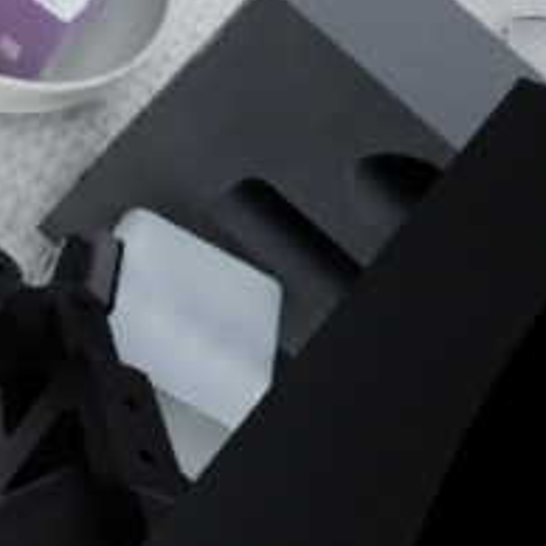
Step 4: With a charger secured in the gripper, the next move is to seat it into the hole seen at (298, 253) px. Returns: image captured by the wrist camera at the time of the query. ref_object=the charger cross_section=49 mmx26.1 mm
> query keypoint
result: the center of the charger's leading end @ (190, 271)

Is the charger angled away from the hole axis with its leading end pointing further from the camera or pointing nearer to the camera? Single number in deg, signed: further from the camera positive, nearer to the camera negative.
15

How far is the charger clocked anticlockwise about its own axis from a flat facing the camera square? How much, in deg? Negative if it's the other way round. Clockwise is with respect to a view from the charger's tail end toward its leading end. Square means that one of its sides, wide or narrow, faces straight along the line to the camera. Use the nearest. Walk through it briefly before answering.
Across its leading end, its midline runs from (115, 230) to (265, 312)
Square to the camera, that would run from (109, 245) to (274, 298)
So it's rolled about 15° clockwise
=> -15

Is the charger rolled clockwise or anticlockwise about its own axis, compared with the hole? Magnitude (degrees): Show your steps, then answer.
Across its leading end, its midline runs from (115, 230) to (265, 312)
Matched to the hole, that would run from (121, 222) to (257, 320)
So it's rolled about 10° anticlockwise
=> anticlockwise, 10 degrees

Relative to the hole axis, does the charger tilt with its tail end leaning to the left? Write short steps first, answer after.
Leading end at (190, 271)
30 mm back along its center line: (167, 356)
If it were straight, that would be at (136, 358)
The difference has a component of 26.8 px to the right
At about 4.04 px/mm, that's 26.8 / 4.04 = 6.6 mm
Its tail end leans asin(6.6 / 30) = 13° that way, so its leading end points to the left
=> no

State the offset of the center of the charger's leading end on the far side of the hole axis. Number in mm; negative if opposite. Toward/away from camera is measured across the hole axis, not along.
21.7

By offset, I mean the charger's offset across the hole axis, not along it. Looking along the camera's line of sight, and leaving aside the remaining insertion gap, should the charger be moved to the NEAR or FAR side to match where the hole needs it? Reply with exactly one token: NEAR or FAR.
NEAR

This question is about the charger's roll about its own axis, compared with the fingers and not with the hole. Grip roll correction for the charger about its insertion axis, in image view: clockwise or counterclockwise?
clockwise

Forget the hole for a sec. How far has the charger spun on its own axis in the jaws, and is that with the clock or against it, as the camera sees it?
7 degrees against the clock

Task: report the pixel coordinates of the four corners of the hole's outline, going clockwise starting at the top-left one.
(202, 208), (255, 171), (406, 305), (337, 328)

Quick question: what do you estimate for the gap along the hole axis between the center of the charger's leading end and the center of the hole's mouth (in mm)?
9.4 mm
